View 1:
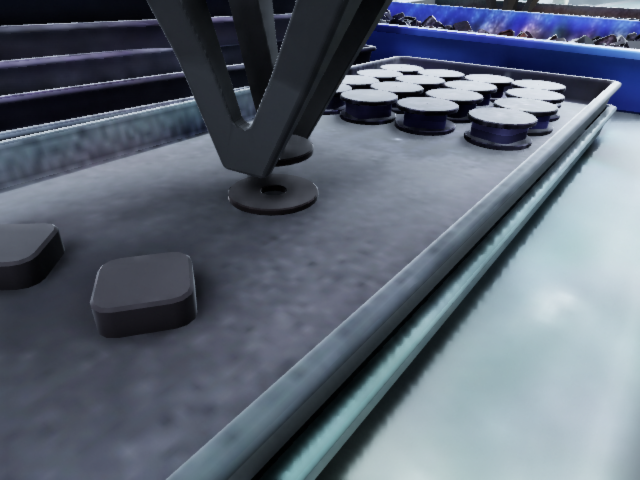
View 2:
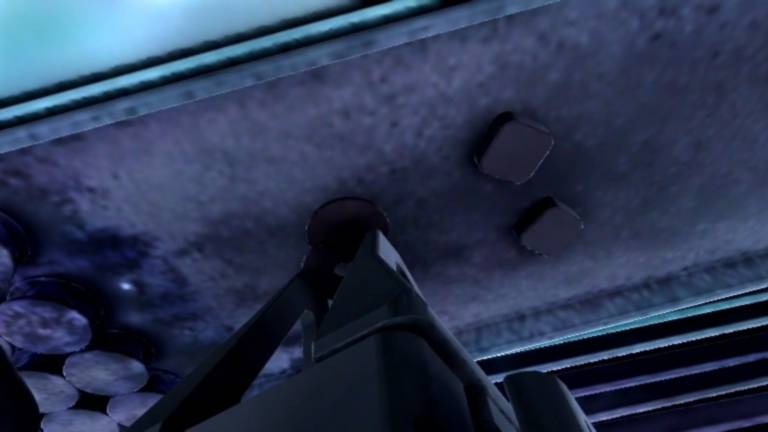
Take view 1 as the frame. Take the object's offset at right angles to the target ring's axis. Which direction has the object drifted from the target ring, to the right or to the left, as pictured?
It has drifted to the left.
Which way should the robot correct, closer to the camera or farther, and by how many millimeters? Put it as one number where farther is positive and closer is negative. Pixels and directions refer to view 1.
-5 mm
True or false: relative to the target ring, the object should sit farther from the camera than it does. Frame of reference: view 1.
False
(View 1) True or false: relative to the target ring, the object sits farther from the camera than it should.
True
